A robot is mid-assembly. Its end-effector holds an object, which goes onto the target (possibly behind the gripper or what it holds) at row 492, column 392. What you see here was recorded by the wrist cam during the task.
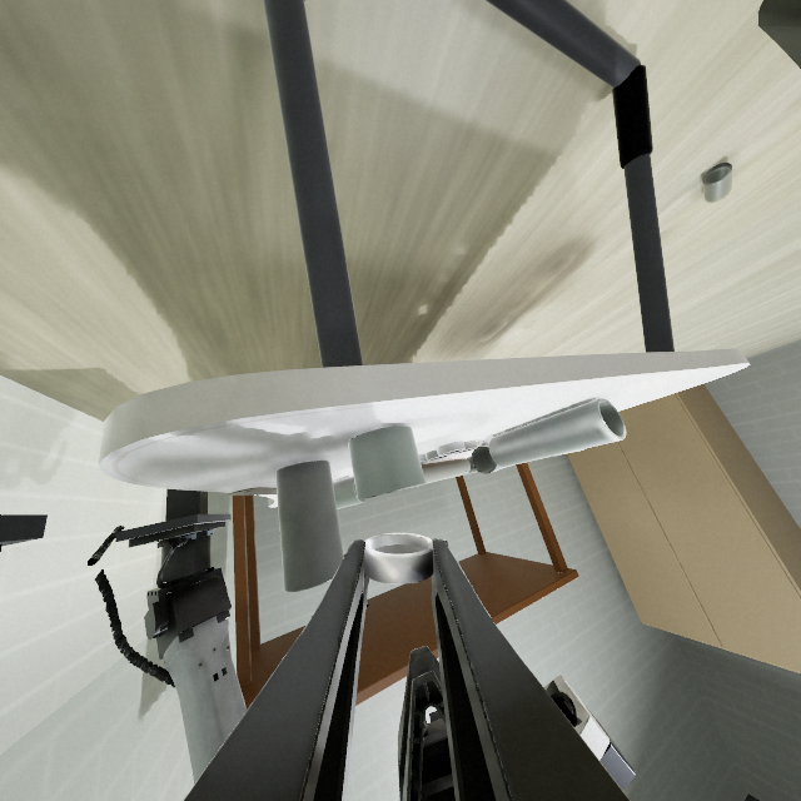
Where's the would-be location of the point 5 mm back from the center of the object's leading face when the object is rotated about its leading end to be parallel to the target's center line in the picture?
(402, 558)
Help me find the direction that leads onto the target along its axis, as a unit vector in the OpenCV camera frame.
[-0.23, -0.92, 0.31]
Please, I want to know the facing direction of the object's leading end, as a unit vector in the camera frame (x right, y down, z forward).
[0.00, -0.98, 0.22]
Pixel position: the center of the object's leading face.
(398, 542)
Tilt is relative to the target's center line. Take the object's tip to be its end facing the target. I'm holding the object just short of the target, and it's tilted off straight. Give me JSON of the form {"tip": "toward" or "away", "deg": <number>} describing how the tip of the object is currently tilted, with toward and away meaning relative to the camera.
{"tip": "toward", "deg": 7}
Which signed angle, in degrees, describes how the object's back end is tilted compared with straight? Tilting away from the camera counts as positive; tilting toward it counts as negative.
+7°
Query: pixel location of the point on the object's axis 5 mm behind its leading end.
(398, 558)
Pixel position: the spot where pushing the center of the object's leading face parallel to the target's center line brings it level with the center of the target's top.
(388, 493)
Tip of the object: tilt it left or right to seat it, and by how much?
Left by 13°
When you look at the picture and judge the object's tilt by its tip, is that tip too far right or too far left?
The tip is too far right.
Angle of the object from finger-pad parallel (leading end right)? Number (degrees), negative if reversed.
0
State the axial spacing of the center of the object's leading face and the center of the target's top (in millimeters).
17 mm
